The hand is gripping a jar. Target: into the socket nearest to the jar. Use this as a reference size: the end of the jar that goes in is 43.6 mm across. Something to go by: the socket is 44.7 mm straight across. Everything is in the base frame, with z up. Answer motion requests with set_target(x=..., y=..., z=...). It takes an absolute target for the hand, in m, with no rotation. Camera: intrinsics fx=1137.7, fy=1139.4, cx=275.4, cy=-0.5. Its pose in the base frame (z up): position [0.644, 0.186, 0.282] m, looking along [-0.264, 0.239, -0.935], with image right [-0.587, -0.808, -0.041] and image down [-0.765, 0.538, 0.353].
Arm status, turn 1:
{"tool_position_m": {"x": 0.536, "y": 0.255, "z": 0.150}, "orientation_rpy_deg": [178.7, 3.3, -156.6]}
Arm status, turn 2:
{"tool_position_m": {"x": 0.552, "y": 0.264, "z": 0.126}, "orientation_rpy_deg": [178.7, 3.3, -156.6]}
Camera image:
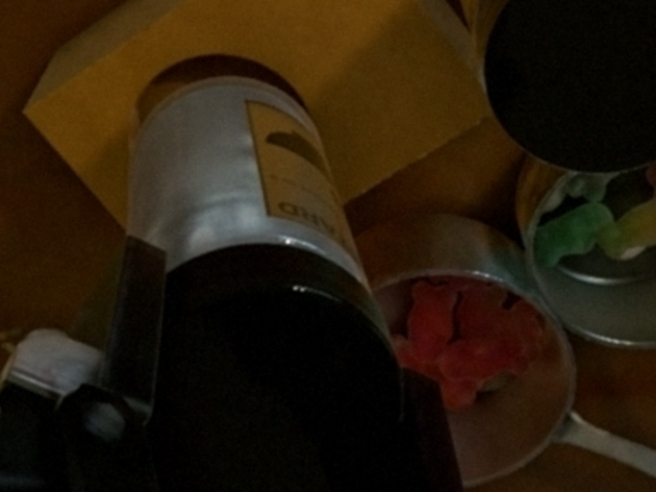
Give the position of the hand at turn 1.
{"x": 0.536, "y": 0.255, "z": 0.150}
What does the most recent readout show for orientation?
[178.7, 3.3, -156.6]
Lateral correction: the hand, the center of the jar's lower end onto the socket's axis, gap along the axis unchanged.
set_target(x=0.552, y=0.267, z=0.126)
